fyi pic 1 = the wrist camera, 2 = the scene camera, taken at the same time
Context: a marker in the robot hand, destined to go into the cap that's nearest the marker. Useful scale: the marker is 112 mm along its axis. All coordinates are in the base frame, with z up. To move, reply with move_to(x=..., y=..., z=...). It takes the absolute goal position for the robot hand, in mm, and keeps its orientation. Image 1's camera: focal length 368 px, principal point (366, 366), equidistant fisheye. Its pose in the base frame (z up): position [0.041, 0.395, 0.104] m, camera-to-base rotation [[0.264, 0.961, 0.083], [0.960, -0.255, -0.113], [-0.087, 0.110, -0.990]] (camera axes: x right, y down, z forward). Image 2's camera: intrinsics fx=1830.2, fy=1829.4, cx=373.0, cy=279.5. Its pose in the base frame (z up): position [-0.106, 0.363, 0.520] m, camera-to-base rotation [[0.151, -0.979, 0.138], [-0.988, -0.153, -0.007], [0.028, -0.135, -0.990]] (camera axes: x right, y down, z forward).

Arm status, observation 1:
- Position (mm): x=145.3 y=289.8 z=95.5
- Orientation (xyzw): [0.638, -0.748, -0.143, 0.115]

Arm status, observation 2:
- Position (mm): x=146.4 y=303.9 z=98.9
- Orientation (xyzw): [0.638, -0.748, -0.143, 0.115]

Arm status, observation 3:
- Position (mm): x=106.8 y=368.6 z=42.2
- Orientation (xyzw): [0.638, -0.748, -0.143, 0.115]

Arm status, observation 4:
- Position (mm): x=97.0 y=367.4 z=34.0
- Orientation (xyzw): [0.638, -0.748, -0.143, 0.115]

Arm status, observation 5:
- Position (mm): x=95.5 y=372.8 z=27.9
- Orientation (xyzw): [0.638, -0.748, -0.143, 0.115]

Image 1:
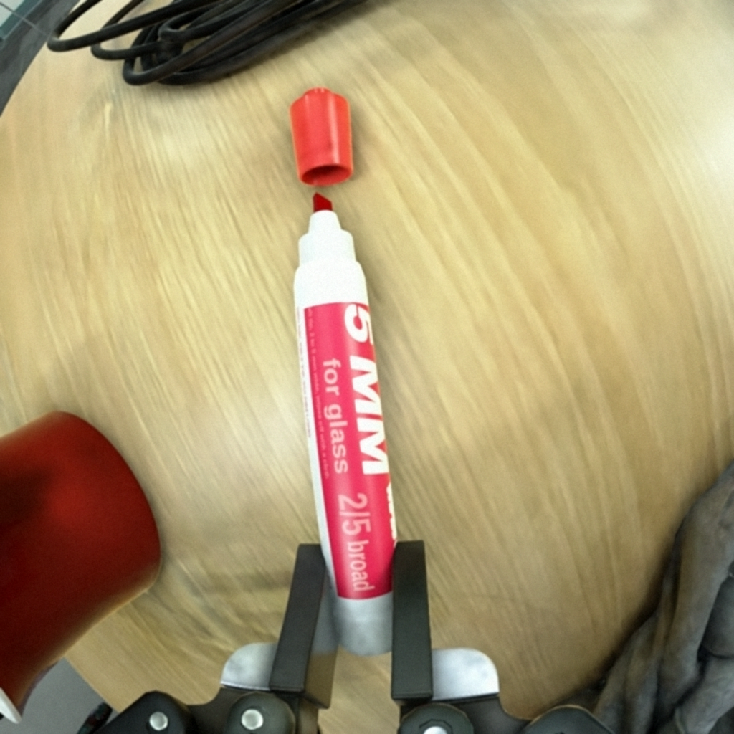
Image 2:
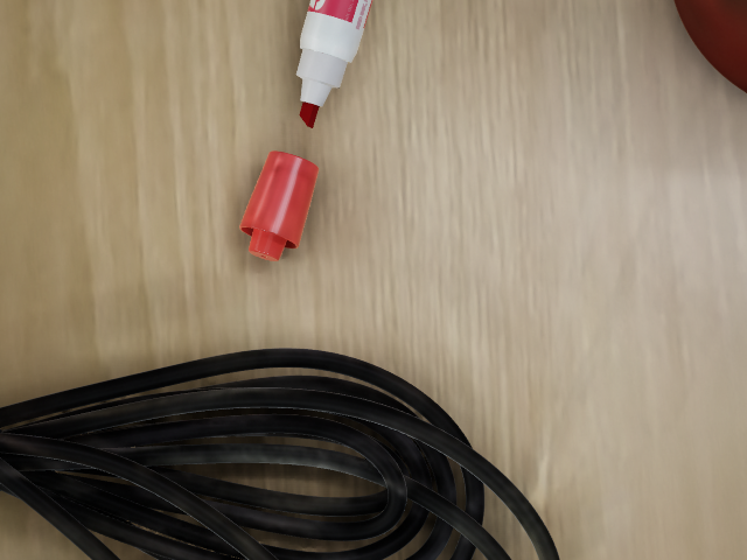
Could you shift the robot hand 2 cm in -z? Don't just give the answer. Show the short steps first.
Now at x=95.5 y=372.8 z=27.9
Move by x=0.0 y=0.0 z=-20.0
x: 95.5 + 0.0 = 95.5
y: 372.8 + 0.0 = 372.8
z: 27.9 - 20.0 = 7.9
So: move_to(x=95.5, y=372.8, z=7.9)

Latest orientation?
[0.638, -0.748, -0.143, 0.115]

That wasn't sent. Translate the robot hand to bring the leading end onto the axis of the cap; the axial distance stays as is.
move_to(x=95.7, y=373.7, z=20.0)
